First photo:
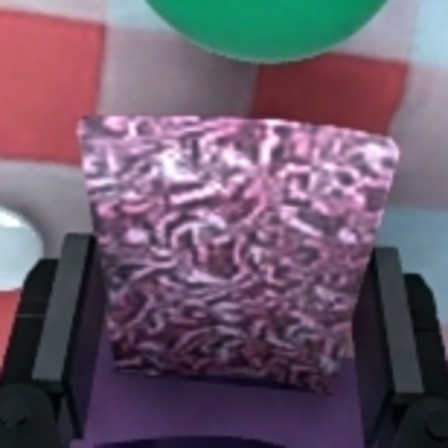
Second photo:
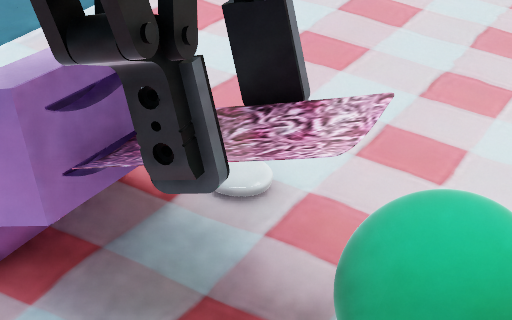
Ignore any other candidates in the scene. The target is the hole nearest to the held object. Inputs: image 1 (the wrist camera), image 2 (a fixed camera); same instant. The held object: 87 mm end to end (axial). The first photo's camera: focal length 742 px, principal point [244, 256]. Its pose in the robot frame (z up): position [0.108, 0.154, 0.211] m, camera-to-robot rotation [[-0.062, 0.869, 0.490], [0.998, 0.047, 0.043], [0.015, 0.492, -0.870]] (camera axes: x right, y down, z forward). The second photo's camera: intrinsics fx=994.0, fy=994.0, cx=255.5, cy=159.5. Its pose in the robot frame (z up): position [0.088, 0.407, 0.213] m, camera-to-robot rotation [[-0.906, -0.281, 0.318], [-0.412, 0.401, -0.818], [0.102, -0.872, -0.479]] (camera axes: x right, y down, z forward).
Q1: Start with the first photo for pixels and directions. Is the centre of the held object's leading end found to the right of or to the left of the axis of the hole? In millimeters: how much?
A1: 0.5 mm right
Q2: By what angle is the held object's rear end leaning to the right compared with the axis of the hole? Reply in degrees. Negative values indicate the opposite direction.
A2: -1
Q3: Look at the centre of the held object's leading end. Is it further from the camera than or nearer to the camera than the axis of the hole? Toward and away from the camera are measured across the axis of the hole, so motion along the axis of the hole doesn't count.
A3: Nearer
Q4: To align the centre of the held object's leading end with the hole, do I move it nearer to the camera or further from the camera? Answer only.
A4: Further
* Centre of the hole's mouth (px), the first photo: [222, 373]
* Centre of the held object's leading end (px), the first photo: [223, 379]
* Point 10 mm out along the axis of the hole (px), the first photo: [224, 353]
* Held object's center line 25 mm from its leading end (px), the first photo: [227, 325]
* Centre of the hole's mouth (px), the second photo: [117, 150]
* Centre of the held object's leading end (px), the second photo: [118, 143]
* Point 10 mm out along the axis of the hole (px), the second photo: [143, 149]
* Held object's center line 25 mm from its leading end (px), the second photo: [184, 139]
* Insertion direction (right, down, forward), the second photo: [-0.88, 0.04, 0.47]
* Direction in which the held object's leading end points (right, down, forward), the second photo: [-0.89, 0.05, 0.46]
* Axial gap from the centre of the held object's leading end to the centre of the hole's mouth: 1.4 mm
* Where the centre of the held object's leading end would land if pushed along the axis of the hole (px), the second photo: [115, 143]
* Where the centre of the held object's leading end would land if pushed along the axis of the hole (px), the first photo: [223, 382]
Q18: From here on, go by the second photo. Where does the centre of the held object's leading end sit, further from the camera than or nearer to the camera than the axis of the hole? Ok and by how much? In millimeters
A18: 1.3 mm nearer
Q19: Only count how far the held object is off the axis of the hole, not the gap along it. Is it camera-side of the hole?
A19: Yes.
